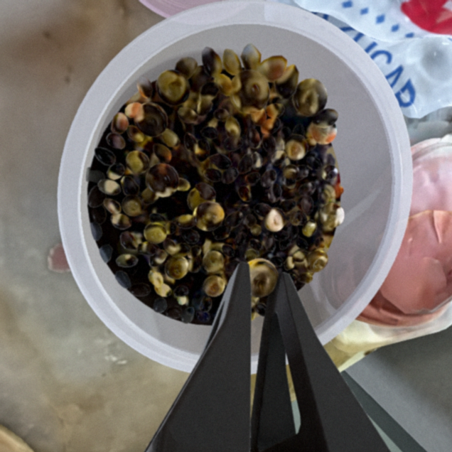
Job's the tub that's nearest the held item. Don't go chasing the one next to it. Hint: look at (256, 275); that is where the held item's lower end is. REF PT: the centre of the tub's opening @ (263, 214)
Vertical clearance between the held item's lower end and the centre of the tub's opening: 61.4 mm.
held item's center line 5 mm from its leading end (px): (260, 279)
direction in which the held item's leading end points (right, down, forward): [-0.35, -0.36, 0.87]
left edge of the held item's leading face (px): (238, 277)
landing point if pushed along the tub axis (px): (217, 238)

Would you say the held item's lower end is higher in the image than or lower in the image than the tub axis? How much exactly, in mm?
10.9 mm lower

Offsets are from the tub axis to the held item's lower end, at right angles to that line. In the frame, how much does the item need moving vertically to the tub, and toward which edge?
10.9 mm, toward the top edge
